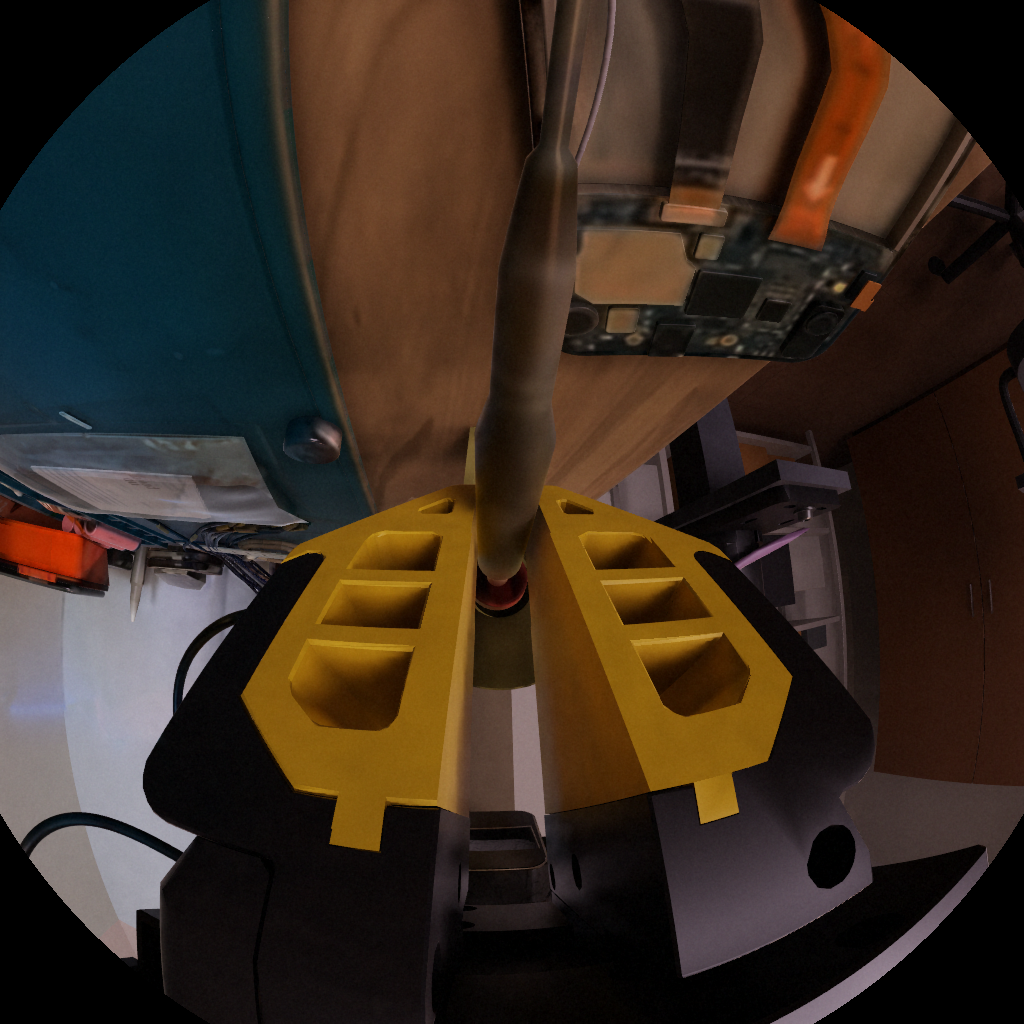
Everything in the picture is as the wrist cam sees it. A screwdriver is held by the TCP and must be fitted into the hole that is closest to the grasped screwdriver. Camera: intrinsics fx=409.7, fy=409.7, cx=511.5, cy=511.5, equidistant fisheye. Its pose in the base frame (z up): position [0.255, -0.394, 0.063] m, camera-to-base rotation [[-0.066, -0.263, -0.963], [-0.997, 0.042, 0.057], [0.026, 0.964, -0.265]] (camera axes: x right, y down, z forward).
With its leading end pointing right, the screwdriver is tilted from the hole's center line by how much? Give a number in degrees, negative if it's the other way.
-5

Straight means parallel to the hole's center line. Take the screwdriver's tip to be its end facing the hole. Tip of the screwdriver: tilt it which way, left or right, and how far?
5° to the right

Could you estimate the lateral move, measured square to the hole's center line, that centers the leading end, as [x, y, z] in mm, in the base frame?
[0.0, -0.4, -0.3]

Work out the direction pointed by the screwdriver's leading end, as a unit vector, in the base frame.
[-0.98, 0.14, 0.17]

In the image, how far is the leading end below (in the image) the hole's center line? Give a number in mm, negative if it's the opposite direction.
0.3

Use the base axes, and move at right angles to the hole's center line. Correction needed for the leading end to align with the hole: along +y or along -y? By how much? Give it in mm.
-y, 0.4 mm

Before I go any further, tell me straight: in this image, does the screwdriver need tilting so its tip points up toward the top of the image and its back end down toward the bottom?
Yes

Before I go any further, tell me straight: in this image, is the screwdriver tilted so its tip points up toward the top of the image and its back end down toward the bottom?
No

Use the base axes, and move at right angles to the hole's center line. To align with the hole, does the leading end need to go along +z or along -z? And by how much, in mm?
-z, 0.3 mm

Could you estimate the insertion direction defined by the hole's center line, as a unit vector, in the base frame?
[-1.00, 0.04, 0.00]
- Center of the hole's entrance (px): (498, 582)
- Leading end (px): (496, 582)
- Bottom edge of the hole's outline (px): (498, 617)
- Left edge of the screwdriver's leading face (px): (467, 581)
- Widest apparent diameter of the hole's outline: 69 px
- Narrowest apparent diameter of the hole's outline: 68 px
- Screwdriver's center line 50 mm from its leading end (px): (506, 503)
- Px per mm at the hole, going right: 3.4

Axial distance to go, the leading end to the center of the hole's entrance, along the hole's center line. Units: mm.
Hard to tell when looking along the axis: roughly 0 to 6 mm. A look from the side would help.
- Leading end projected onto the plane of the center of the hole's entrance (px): (497, 583)
